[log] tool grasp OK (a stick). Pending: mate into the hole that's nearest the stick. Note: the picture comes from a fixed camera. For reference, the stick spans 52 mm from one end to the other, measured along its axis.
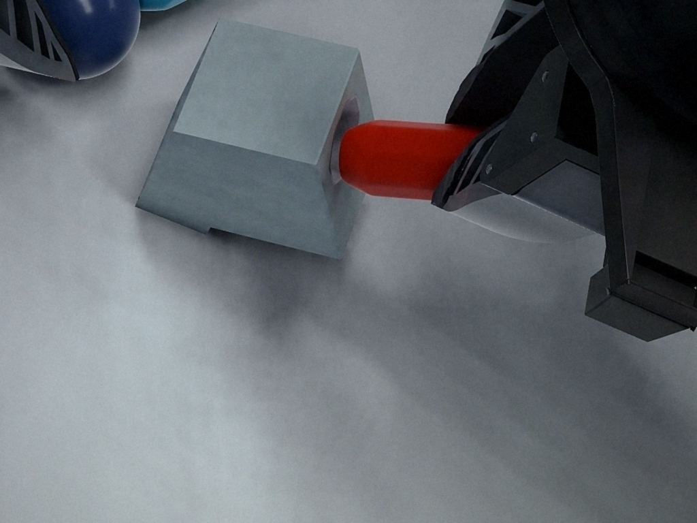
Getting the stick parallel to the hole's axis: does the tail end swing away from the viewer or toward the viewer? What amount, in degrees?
away, 2°

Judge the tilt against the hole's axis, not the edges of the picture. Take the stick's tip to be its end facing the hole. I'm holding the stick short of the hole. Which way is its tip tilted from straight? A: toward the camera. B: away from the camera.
B
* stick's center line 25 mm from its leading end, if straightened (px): (441, 178)
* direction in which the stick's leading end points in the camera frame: [-0.96, -0.08, 0.28]
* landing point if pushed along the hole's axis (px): (339, 154)

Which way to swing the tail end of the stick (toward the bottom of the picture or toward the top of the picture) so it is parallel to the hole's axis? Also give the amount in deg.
down, 9°
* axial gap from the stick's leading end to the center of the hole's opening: 1.7 mm

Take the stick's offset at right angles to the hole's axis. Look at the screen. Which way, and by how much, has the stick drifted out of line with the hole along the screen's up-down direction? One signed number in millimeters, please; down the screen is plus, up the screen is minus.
+3.9 mm

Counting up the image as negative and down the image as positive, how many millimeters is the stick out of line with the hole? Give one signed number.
+3.9 mm

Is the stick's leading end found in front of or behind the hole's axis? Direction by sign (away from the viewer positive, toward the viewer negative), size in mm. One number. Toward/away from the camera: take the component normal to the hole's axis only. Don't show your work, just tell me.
-2.3

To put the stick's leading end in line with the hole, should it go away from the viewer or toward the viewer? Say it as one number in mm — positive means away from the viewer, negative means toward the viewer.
2.3
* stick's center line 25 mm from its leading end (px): (442, 162)
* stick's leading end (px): (345, 155)
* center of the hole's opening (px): (345, 139)
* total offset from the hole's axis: 4.5 mm
